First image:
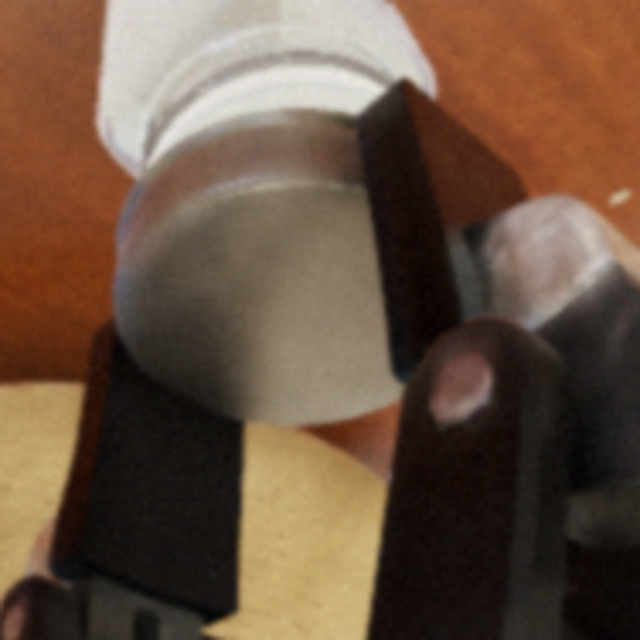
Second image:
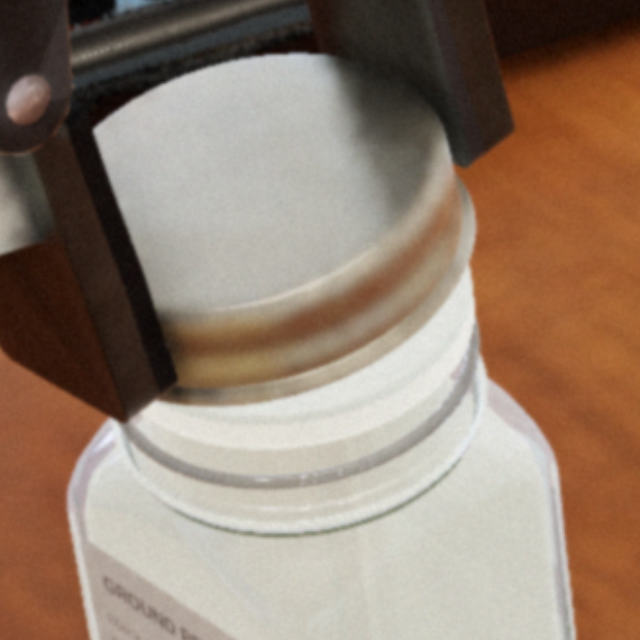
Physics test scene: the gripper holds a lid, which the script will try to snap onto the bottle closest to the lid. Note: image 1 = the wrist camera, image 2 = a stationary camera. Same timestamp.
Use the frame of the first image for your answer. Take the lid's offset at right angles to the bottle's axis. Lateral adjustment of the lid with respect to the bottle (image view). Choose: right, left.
Right
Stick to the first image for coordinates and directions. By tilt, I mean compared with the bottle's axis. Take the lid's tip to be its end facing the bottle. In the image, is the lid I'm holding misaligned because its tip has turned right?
Yes
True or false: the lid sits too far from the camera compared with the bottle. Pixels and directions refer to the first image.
True
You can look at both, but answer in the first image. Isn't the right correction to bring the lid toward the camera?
Yes
